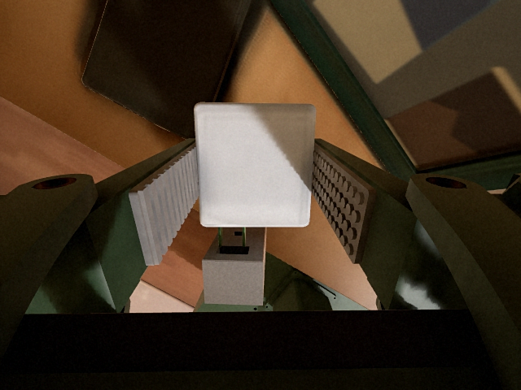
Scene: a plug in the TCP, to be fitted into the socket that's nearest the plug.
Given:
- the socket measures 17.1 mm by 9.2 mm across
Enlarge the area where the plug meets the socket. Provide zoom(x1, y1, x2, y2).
zoom(150, 140, 300, 290)
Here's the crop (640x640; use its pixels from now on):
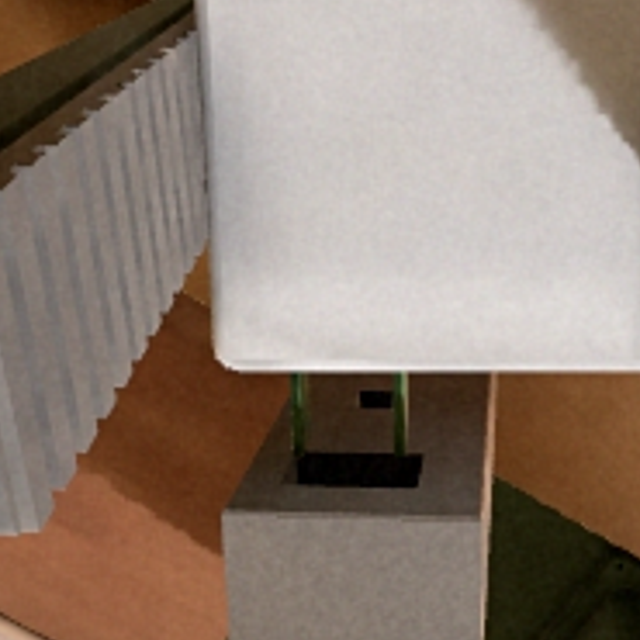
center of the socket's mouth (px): [354, 469]
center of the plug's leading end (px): [351, 446]
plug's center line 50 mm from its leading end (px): [343, 52]
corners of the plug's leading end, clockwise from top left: [299, 436], [407, 436], [405, 457], [292, 457]
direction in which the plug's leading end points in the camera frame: [-0.01, 0.97, 0.23]
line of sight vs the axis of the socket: 63°
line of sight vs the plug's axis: 65°
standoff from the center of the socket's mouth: 2 mm
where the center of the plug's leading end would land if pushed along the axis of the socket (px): [351, 459]
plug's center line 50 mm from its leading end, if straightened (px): [340, 52]
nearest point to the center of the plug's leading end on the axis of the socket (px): [353, 455]

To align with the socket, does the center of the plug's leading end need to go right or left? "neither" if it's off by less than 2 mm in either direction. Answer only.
neither

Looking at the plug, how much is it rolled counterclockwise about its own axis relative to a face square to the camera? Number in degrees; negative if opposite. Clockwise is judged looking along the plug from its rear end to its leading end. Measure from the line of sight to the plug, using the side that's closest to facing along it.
-6

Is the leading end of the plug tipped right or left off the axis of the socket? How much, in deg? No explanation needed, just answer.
0°

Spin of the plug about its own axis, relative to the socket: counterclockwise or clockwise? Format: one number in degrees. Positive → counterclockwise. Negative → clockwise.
4
